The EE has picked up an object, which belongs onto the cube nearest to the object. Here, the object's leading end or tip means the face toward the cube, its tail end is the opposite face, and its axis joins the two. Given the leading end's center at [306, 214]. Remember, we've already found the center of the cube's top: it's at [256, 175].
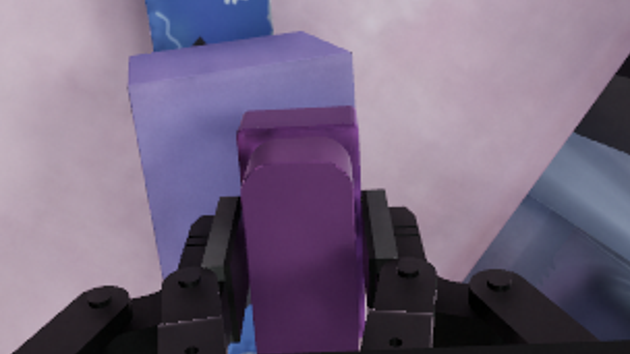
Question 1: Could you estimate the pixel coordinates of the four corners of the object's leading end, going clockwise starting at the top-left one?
[242, 110], [356, 105], [363, 306], [261, 310]
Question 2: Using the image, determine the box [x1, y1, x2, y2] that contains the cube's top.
[125, 51, 368, 294]
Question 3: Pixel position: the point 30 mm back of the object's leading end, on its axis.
[303, 260]
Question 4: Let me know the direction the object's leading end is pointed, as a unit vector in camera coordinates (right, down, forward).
[0.02, -0.39, 0.92]
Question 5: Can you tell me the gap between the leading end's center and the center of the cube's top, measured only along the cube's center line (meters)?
0.0302 m
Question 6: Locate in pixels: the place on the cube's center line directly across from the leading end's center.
[274, 204]
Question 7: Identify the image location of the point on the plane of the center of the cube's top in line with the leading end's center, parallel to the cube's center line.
[284, 184]
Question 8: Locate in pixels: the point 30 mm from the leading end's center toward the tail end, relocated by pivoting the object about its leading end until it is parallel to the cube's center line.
[333, 252]
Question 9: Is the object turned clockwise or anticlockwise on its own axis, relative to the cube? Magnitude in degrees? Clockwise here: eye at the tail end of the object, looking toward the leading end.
Clockwise, 2°
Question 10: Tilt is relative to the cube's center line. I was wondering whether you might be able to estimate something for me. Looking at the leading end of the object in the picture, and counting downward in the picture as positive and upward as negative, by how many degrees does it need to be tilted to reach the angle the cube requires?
+4°
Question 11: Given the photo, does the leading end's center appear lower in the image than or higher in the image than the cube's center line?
Lower
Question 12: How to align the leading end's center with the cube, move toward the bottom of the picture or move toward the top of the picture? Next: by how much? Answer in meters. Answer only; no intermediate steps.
Up, 0.0036 m
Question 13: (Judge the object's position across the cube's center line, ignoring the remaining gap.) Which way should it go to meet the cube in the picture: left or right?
Left
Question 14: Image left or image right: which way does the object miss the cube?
Image right
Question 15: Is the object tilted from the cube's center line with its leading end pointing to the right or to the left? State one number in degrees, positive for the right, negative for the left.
15
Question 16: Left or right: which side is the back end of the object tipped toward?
Left
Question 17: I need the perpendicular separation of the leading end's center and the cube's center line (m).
0.0097 m
